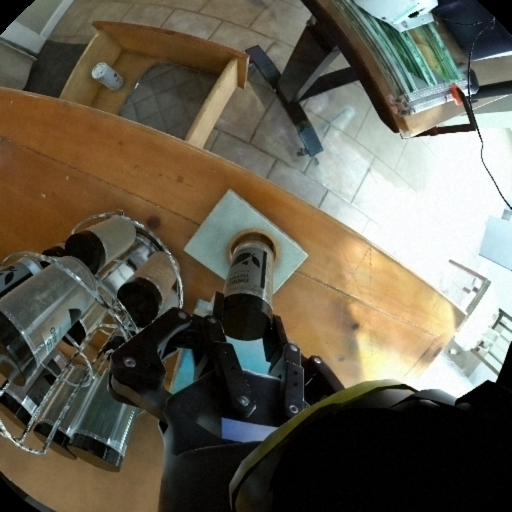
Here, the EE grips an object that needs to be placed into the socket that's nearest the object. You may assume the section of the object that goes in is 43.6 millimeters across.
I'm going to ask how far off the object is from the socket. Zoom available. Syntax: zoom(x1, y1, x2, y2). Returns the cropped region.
zoom(170, 200, 310, 340)
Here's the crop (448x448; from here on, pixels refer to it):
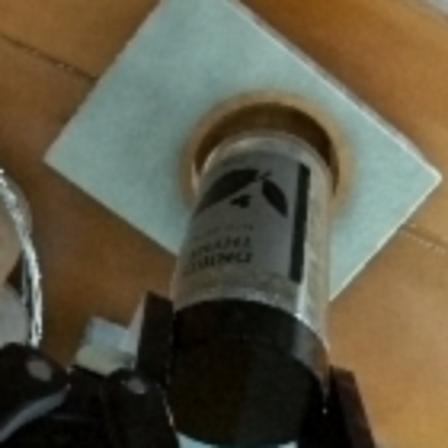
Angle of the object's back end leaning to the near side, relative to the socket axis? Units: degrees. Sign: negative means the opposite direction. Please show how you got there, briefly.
Leading end at (266, 182)
50 mm back along its center line: (251, 287)
If it were straight, that would be at (279, 246)
The difference has a component of 39.0 px to the far side
At about 3.32 px/mm, that's 39.0 / 3.32 = 11.7 mm
Its back end leans asin(11.7 / 50) = 14° that way, so its leading end points to the near side
Answer: -14
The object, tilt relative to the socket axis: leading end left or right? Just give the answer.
Right
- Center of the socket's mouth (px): (266, 174)
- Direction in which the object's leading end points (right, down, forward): [0.08, -0.57, 0.82]
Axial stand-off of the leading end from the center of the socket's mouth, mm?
Unclear at this size: roughly 0 to 23 mm. A closer look would help.
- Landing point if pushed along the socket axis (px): (265, 175)
